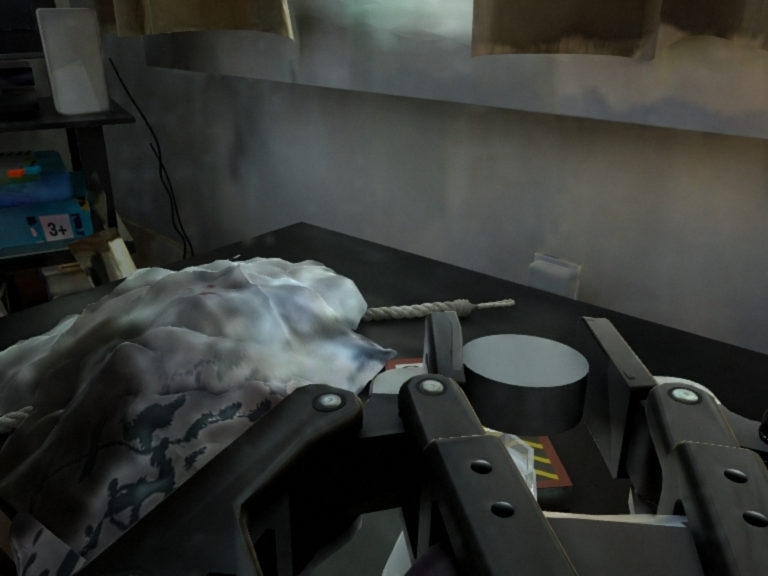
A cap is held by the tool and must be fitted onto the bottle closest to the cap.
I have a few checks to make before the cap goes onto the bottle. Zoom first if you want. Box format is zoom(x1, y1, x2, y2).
zoom(360, 286, 650, 576)
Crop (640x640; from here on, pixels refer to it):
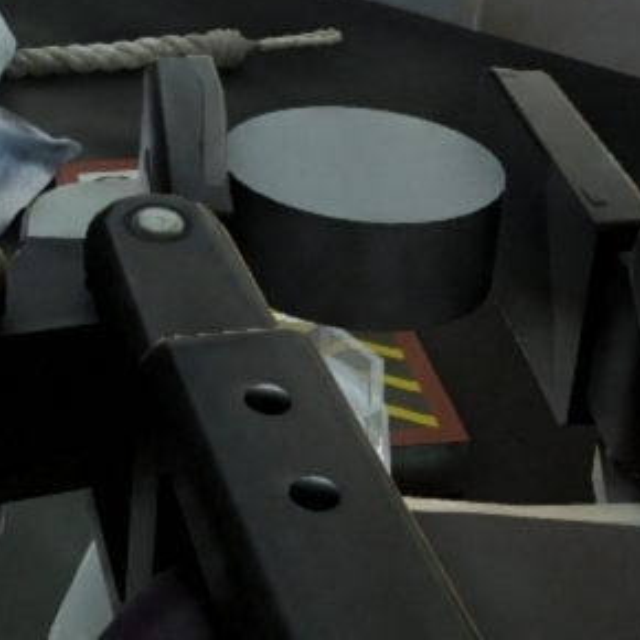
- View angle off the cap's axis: 62.7°
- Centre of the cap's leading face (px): (350, 260)
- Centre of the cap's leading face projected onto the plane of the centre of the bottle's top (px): (336, 412)

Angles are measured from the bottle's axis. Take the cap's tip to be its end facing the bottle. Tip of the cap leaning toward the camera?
Yes
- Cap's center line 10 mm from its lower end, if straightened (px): (358, 180)
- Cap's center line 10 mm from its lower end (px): (359, 176)
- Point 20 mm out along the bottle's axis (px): (295, 226)
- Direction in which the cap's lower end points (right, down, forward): [-0.02, 0.95, 0.32]

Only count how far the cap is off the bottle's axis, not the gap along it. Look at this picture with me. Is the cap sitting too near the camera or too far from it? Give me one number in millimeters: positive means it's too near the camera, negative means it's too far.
+6.6 mm

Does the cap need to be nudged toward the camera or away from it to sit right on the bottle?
Away from it

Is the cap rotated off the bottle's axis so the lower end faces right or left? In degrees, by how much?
0.3° left
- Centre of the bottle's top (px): (284, 370)
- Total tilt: 5.1°
